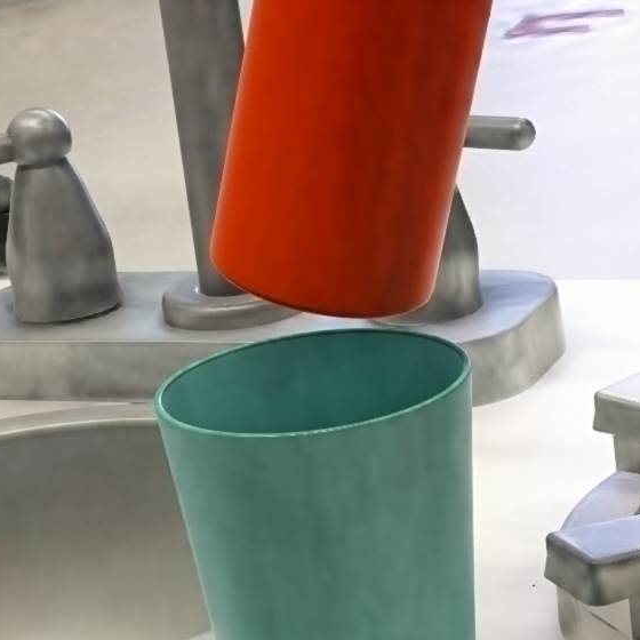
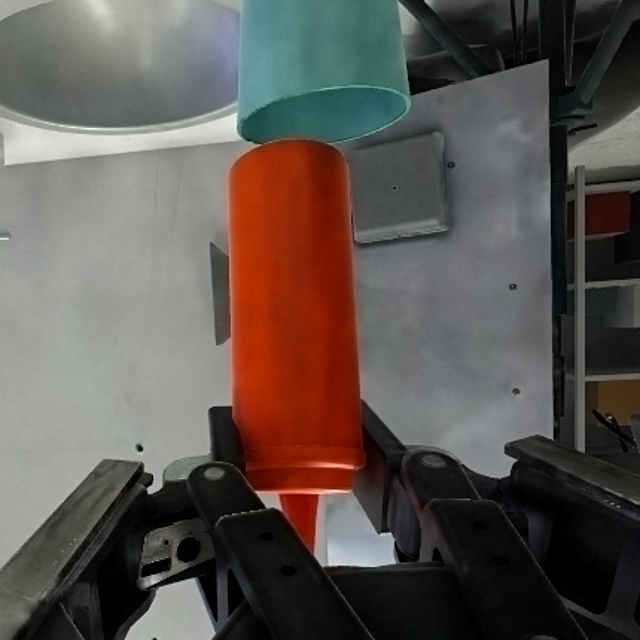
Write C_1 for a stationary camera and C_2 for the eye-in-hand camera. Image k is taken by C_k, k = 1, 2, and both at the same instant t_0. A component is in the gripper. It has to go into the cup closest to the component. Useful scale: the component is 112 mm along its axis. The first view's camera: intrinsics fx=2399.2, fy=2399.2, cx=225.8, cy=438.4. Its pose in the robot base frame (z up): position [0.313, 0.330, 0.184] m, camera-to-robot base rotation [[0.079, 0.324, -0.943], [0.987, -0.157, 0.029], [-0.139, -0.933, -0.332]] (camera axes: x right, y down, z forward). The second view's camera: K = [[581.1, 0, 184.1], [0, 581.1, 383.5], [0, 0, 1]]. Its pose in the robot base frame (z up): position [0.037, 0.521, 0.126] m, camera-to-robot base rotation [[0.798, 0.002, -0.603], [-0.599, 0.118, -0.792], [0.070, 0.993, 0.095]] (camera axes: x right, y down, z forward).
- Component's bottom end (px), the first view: (320, 274)
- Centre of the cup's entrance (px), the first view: (311, 379)
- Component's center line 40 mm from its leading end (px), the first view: (368, 24)
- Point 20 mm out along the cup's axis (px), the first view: (294, 252)
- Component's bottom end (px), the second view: (286, 173)
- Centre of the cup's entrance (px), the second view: (321, 121)
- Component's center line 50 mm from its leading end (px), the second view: (292, 335)
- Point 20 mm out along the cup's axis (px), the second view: (324, 192)
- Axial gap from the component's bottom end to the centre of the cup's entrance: 1.33 cm
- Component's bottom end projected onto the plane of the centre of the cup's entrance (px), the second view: (284, 126)
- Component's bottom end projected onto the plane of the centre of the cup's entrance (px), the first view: (331, 356)
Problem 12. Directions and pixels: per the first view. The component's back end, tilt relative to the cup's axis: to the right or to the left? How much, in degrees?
Right, 17°
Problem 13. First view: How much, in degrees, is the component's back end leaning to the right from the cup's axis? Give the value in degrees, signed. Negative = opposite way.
17
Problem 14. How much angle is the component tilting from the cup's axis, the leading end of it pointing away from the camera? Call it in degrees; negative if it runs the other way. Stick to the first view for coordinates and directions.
6
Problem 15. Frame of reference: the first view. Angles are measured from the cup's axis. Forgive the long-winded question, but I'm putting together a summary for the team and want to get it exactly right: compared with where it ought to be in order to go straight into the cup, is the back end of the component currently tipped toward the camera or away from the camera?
Toward
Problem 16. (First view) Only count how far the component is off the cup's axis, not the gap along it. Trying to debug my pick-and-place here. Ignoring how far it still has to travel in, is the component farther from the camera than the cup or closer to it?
Farther
